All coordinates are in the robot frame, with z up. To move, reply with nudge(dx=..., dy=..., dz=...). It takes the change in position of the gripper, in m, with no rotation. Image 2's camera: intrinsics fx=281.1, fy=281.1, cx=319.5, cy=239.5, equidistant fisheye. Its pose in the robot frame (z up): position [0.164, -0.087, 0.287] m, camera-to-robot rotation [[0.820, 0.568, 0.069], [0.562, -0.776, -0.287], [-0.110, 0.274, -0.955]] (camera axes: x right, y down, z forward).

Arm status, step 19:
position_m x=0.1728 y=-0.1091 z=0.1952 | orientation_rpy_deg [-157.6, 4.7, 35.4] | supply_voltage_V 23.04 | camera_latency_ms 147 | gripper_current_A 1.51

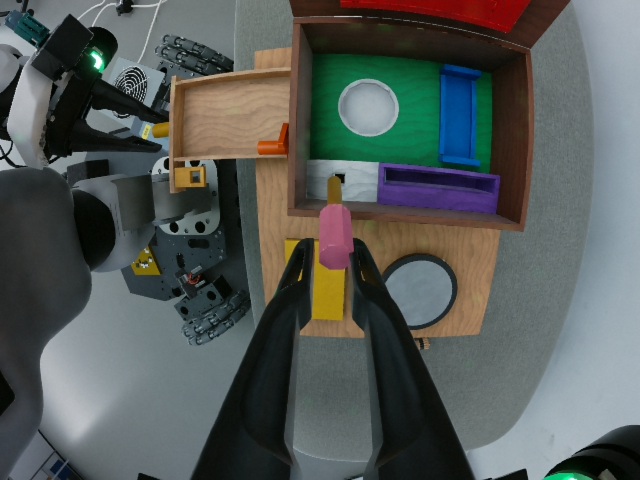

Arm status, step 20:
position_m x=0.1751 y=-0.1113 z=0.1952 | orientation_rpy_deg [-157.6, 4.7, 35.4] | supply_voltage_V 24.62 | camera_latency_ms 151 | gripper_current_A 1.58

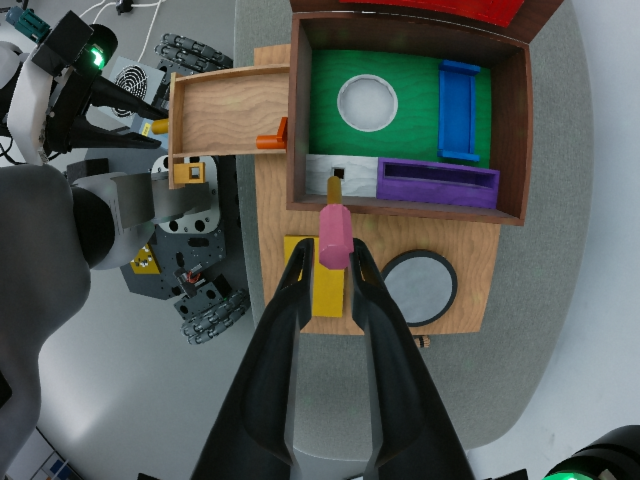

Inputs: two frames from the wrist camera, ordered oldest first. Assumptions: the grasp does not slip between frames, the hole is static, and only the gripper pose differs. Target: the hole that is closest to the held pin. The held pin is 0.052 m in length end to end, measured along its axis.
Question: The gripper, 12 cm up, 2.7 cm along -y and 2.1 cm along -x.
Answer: nudge(dx=-0.0210, dy=-0.0270, dz=0.1200)
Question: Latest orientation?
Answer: [-157.6, 4.7, 35.4]
